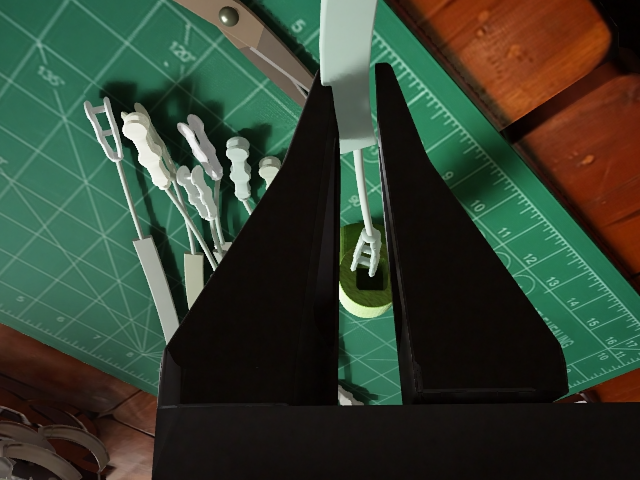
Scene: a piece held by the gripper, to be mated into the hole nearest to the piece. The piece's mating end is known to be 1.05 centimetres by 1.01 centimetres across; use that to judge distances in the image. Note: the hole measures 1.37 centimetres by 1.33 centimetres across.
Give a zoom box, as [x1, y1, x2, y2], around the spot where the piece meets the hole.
[320, 210, 420, 310]
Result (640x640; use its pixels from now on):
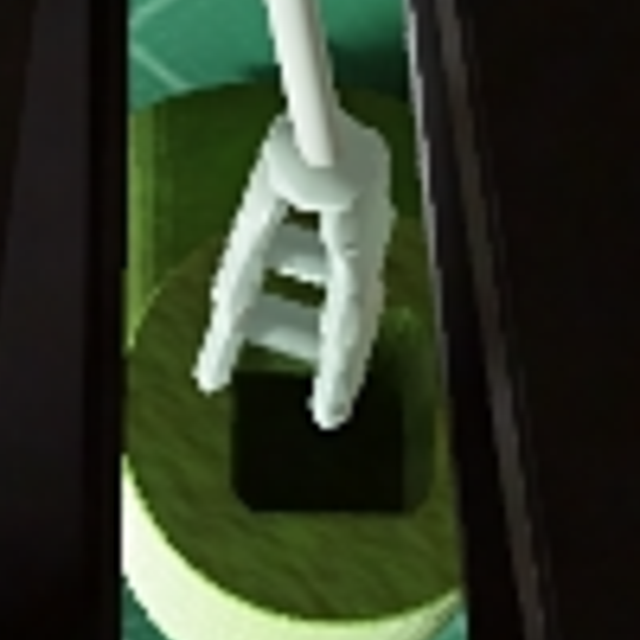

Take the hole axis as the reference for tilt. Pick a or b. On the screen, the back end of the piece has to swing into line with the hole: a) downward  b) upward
a

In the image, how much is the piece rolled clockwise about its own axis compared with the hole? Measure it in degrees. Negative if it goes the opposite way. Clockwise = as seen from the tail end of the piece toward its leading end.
+17

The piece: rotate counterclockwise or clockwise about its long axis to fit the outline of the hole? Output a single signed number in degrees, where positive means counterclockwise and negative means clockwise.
+17

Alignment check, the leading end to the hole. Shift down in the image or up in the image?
down

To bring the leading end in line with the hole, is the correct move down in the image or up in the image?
down

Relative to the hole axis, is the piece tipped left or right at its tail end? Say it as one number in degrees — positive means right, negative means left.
+3

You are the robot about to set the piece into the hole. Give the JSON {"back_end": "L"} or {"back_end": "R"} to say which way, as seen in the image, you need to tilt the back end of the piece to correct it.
{"back_end": "L"}

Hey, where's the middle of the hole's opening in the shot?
[334, 410]

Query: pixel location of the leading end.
[286, 354]

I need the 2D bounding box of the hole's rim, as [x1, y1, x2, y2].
[231, 305, 435, 516]

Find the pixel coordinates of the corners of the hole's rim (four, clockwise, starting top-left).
[234, 305], [435, 310], [435, 516], [231, 511]

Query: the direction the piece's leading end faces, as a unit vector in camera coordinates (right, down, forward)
[-0.03, 0.37, 0.93]

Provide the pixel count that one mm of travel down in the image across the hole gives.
15.0

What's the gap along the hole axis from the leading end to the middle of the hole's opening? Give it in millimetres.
Unclear from nearly end-on: roughly 0 to 18 mm. A side view would help.

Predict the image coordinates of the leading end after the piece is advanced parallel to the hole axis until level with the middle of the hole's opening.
[277, 384]

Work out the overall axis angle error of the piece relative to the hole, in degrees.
8 deg
